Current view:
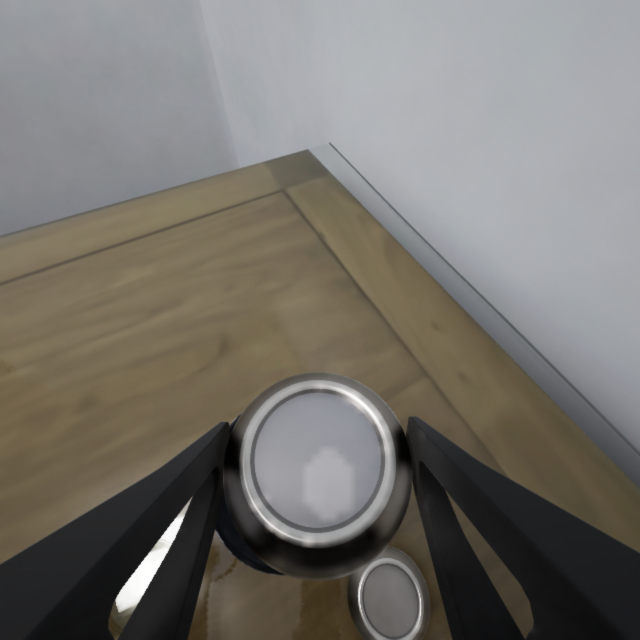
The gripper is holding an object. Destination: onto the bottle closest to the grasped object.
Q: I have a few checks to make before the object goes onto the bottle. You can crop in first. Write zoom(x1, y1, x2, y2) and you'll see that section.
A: zoom(140, 290, 480, 630)
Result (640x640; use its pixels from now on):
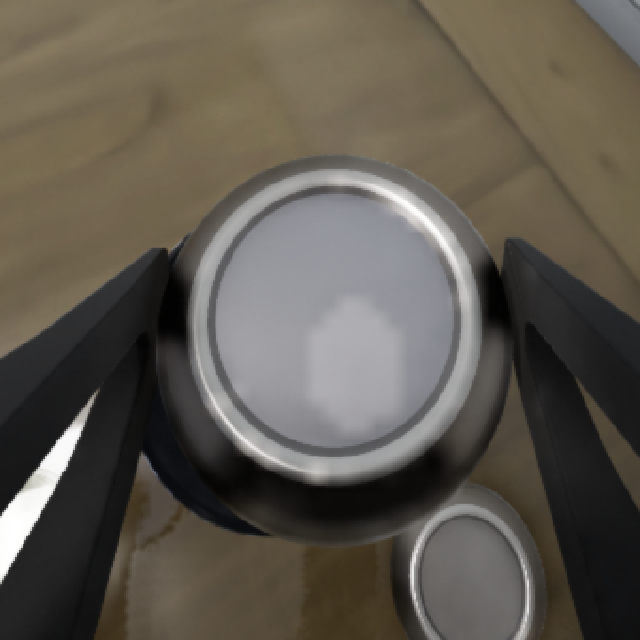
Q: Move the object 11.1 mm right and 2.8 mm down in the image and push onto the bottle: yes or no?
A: No. That move goes the wrong way. Tilt the object's rear end 6° down in the image, pivoting on its leading end. Shift the object 11.1 mm left and 2.8 mm down in the image. Then slide it straight on.
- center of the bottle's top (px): (278, 341)
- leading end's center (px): (334, 321)
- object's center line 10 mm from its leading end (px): (334, 306)
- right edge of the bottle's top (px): (431, 341)
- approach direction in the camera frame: [0.00, 0.53, 0.85]
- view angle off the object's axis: 13°
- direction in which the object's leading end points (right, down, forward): [0.00, 0.62, 0.79]
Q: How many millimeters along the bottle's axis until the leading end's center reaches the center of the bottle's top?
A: Hard to tell when looking along the axis: probably 4 to 18 mm. A look from the side would settle it.
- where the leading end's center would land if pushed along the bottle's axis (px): (335, 325)
